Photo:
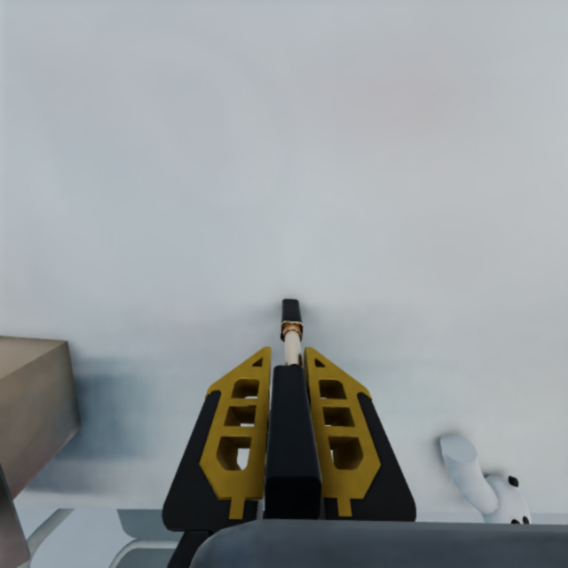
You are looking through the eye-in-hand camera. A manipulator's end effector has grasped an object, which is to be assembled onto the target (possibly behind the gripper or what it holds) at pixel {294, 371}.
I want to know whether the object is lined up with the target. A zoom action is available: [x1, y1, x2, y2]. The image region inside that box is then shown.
[250, 350, 360, 460]
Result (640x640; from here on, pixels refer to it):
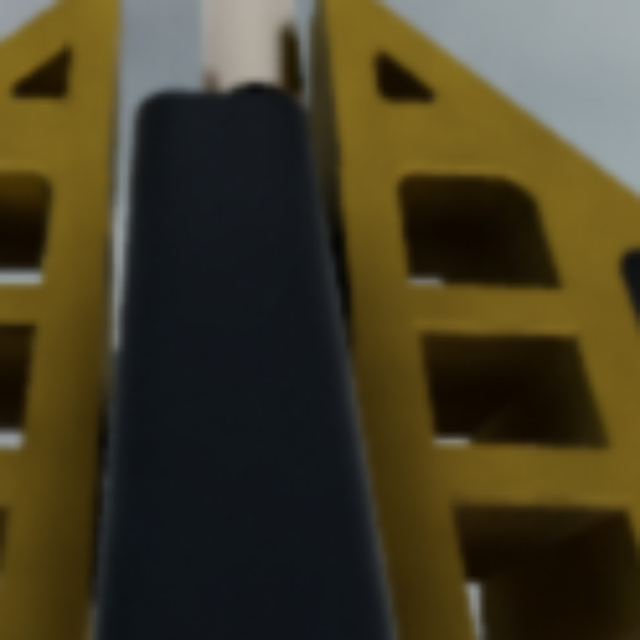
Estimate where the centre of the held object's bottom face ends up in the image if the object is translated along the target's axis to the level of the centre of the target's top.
(219, 161)
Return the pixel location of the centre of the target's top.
(255, 128)
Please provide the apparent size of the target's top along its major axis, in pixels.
109 px
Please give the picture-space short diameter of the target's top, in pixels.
91 px
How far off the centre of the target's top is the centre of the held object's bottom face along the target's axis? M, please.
0.0012 m
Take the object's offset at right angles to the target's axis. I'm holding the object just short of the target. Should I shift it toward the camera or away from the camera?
I should shift it toward the camera.
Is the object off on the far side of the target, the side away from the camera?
Yes
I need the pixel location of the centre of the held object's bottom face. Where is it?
(219, 171)
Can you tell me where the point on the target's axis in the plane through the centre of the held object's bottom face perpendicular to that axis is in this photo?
(256, 138)
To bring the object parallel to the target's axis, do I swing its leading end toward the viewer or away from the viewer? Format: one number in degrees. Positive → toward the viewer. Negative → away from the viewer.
8
